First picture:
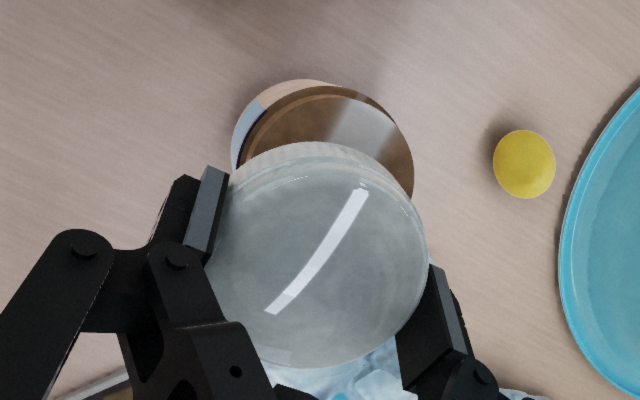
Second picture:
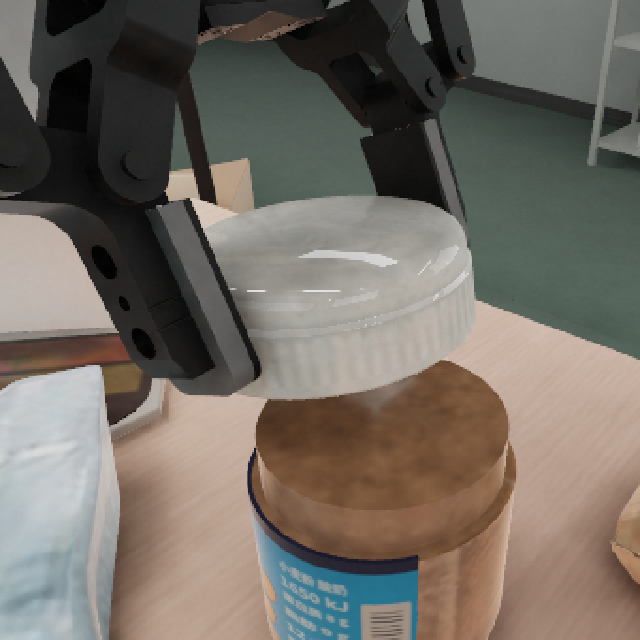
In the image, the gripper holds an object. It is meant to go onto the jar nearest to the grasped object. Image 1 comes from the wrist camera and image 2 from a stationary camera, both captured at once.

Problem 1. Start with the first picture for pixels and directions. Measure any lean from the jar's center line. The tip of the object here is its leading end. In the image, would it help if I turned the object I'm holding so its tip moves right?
No

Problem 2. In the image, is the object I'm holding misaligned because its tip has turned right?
Yes

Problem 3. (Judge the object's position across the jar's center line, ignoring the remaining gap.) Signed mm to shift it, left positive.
-12 mm

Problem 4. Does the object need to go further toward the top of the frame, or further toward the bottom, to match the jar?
Further toward the top

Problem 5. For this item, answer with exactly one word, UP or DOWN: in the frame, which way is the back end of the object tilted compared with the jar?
DOWN

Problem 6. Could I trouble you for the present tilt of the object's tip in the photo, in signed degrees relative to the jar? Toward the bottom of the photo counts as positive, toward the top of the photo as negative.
-7.8°

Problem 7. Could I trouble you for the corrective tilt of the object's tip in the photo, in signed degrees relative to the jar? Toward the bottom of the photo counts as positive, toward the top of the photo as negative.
+7.8°
